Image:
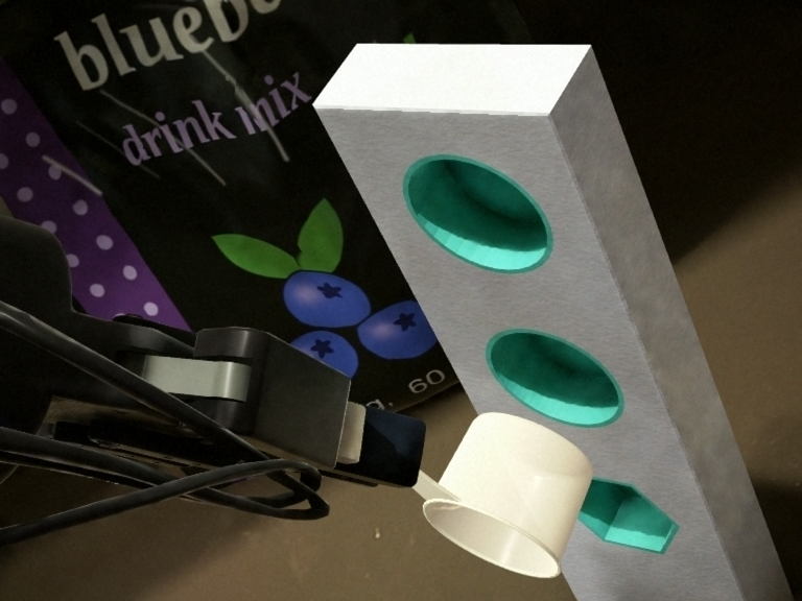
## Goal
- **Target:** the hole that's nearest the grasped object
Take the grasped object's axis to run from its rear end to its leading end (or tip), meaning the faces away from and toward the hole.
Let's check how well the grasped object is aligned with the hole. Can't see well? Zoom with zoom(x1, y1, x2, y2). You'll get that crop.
zoom(390, 250, 690, 550)
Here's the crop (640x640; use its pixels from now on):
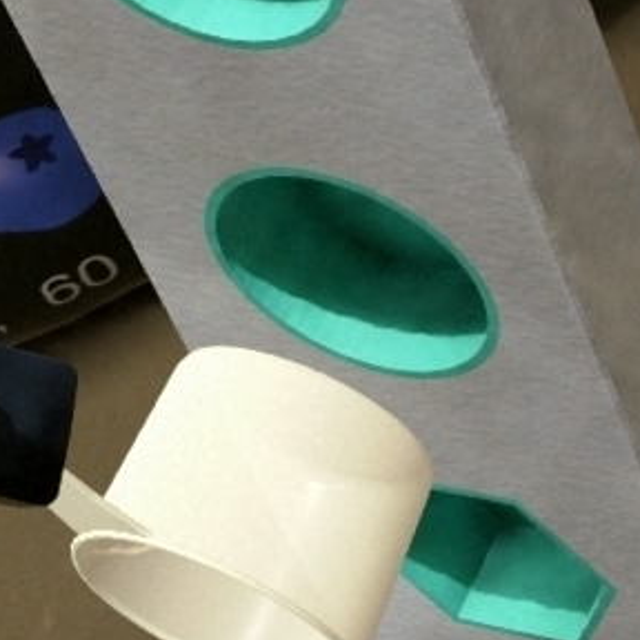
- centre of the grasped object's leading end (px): [308, 416]
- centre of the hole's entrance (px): [349, 275]
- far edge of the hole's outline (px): [315, 341]
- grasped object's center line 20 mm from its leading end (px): [257, 525]
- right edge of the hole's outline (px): [481, 346]
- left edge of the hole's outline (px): [218, 206]
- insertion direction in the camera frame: [0.46, -0.73, 0.51]
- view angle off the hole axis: 59°
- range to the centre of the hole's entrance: 51.1 cm
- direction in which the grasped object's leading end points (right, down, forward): [0.43, -0.82, 0.39]
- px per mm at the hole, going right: 6.3
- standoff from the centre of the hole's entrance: 18.9 mm
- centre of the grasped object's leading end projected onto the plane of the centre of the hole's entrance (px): [356, 325]
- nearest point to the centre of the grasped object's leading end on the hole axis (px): [300, 367]
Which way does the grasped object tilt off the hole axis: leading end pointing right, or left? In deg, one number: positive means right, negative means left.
-3
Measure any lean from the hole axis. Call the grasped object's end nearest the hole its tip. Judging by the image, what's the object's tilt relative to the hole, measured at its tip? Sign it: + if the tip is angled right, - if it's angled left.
-3°
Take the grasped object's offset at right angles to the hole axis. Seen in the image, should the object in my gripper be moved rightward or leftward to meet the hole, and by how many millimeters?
Leftward, 4.6 mm
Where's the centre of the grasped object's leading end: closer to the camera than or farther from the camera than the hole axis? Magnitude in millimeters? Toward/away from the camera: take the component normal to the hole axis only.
12.7 mm farther
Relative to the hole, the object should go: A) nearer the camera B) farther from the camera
A
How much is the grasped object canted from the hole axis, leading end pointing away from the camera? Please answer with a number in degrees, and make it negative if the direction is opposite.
-8
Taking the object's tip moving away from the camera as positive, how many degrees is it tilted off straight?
-8°
